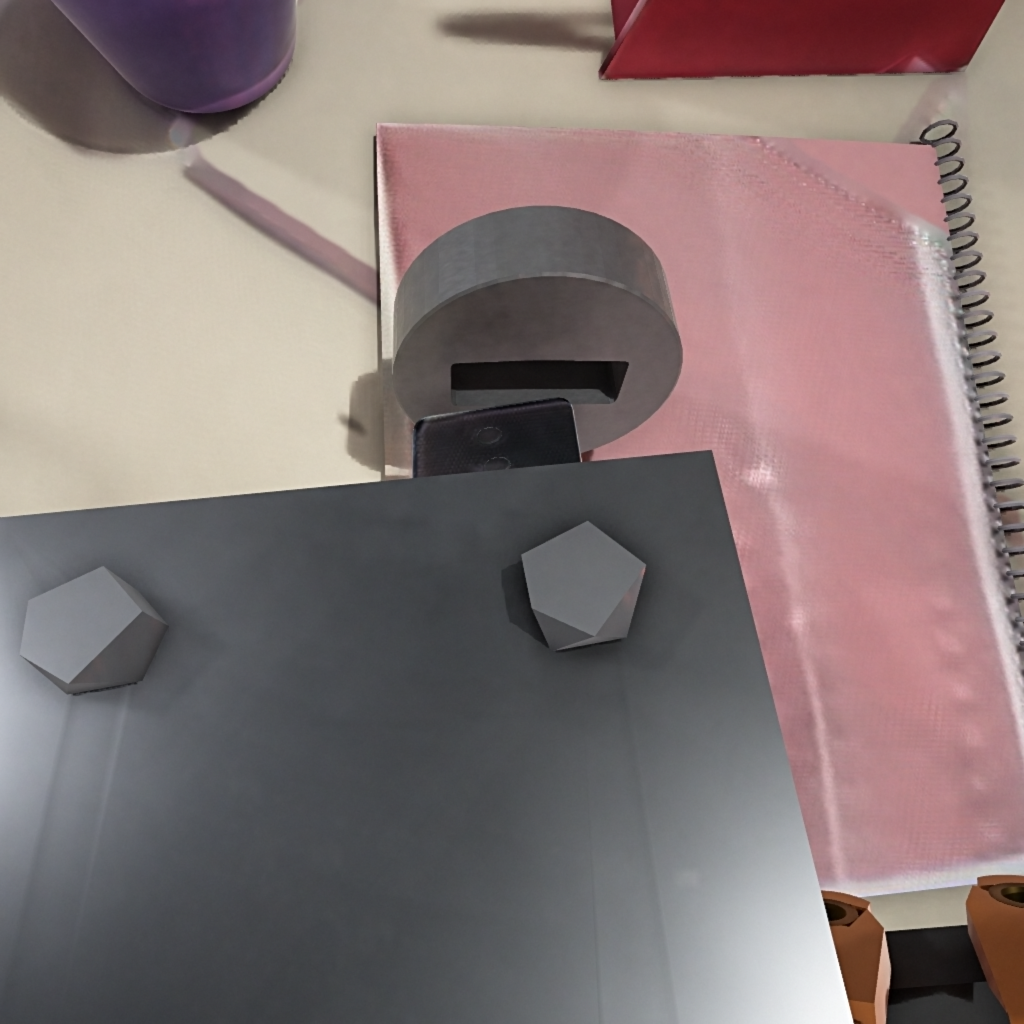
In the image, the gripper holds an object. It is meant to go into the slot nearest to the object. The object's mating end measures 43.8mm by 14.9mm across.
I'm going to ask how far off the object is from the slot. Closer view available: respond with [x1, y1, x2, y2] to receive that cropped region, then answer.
[380, 210, 780, 610]
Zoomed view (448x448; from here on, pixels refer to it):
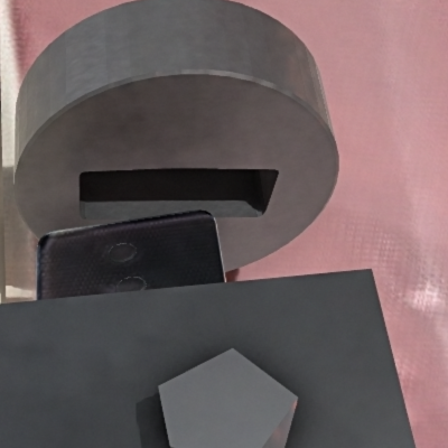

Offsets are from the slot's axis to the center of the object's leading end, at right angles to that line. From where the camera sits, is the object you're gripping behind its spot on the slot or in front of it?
Behind

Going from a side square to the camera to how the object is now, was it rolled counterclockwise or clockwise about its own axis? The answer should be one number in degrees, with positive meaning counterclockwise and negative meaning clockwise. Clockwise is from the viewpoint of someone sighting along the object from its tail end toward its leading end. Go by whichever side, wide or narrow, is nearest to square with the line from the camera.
6

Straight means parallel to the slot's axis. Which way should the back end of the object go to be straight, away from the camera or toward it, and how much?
Away from the camera, 6 degrees.

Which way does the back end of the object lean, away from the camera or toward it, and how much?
Toward the camera, 6 degrees.

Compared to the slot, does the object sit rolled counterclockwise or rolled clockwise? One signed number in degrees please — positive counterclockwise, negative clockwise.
11

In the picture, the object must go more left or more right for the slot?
More right
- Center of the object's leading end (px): (128, 237)
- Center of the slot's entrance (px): (176, 194)
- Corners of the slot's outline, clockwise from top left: (78, 169), (280, 167), (266, 217), (79, 220)
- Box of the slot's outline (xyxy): [78, 167, 280, 220]
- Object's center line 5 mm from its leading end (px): (129, 253)
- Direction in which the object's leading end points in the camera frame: [-0.07, -0.81, 0.58]
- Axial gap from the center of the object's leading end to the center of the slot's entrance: 8.3 mm
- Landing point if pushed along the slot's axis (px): (126, 211)
